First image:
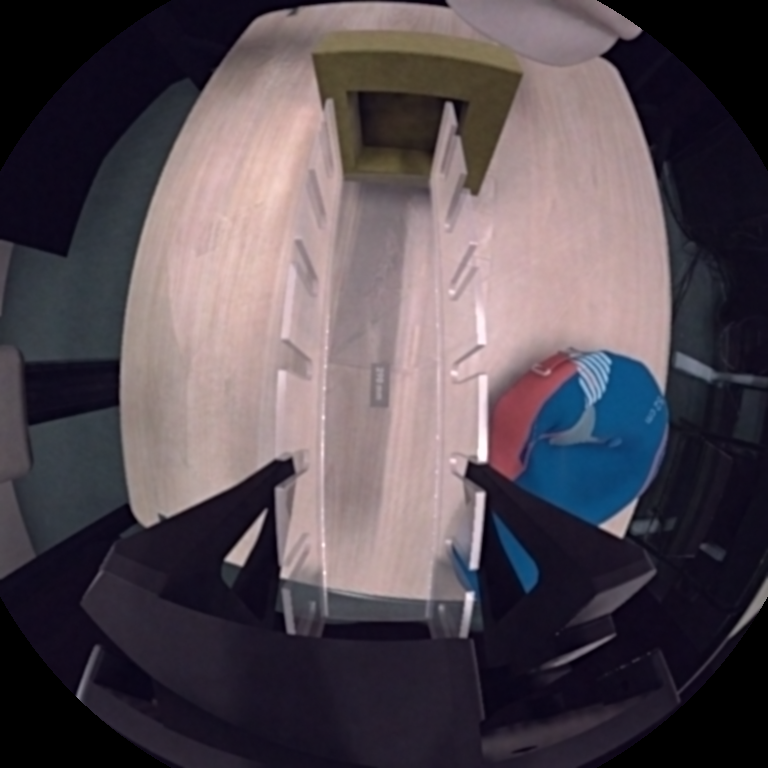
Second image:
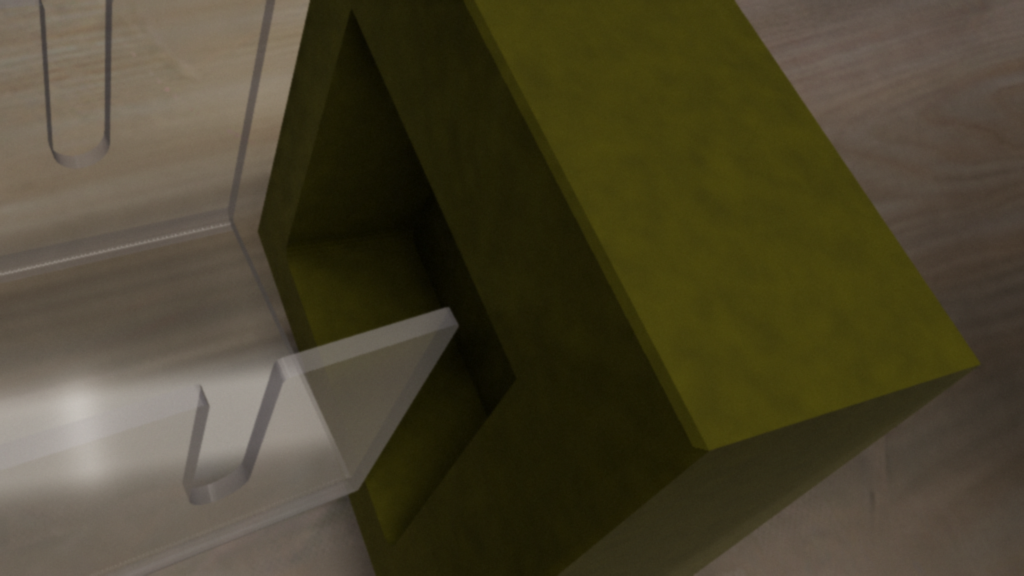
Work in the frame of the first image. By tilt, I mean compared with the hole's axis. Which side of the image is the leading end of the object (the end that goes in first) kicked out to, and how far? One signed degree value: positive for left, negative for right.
6.0°

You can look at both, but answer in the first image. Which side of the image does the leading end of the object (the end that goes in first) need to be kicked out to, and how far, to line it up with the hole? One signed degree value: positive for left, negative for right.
-6.0°

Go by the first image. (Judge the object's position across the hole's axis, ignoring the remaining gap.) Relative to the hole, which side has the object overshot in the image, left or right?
Left

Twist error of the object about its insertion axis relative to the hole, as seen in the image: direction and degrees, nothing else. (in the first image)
clockwise 1.5°

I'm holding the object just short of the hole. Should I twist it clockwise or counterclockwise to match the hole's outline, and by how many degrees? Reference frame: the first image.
Counterclockwise, 1.5 degrees.

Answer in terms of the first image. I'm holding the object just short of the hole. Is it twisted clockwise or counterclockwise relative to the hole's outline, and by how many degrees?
Clockwise, 1.5 degrees.
